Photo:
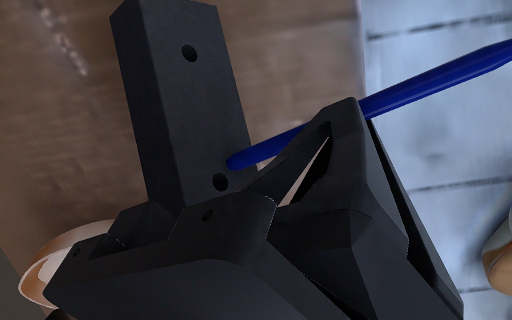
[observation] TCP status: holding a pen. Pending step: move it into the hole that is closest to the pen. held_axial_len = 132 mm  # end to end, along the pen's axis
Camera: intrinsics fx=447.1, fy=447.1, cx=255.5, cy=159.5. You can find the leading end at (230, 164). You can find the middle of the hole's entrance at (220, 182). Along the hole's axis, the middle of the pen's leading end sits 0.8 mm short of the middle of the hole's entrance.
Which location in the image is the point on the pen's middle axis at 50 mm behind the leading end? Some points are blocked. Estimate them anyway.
(321, 127)
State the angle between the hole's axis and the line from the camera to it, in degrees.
40.7 degrees
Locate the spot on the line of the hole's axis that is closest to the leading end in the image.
(221, 181)
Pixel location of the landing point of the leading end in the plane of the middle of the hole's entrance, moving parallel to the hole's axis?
(229, 164)
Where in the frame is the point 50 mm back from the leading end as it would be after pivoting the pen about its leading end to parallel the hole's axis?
(313, 130)
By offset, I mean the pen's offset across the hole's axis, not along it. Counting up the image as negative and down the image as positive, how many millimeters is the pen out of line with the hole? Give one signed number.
-5.6 mm
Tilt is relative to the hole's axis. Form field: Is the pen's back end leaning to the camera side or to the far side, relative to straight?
The back end leans 7.0° to the far side.
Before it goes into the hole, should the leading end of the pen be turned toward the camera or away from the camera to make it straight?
away
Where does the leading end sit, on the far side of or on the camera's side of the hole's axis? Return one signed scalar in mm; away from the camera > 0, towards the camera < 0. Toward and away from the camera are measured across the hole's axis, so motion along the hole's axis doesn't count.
8.8
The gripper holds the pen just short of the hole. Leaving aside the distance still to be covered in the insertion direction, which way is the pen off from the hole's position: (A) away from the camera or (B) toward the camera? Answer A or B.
A
